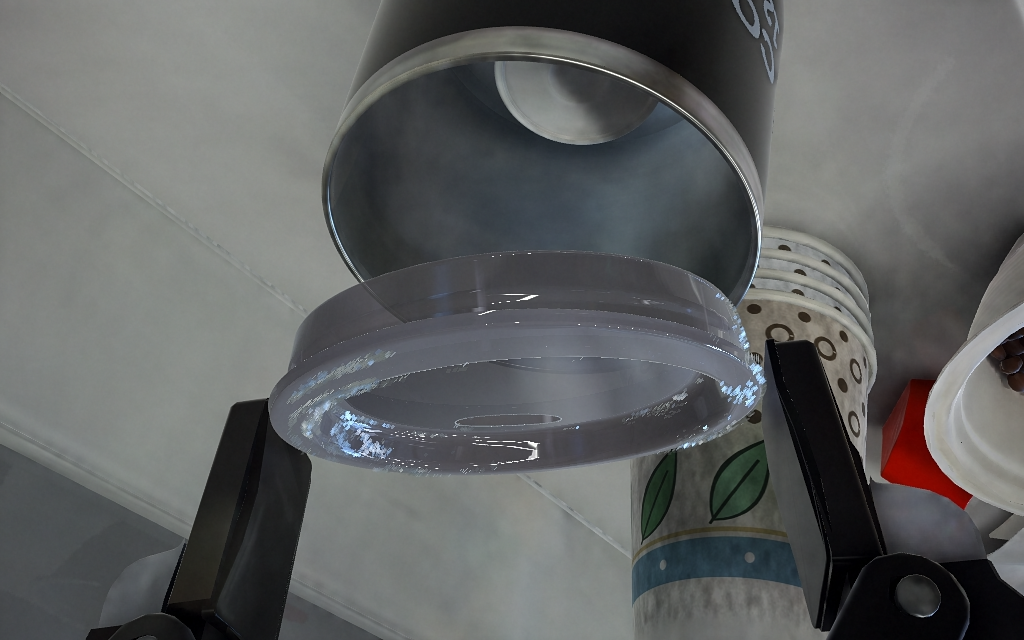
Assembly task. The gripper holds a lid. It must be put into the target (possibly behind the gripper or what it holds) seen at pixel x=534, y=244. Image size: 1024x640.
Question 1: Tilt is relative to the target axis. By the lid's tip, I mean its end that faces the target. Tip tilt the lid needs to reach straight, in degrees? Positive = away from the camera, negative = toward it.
+16°

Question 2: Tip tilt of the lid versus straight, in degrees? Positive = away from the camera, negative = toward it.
-16°

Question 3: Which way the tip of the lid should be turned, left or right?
It should be turned to the right.

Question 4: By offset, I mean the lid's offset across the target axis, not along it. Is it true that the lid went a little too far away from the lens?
Yes

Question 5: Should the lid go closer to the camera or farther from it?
Closer

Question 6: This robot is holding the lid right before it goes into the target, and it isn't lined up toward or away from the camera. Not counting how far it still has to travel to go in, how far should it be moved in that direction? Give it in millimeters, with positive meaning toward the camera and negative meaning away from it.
+4.0 mm
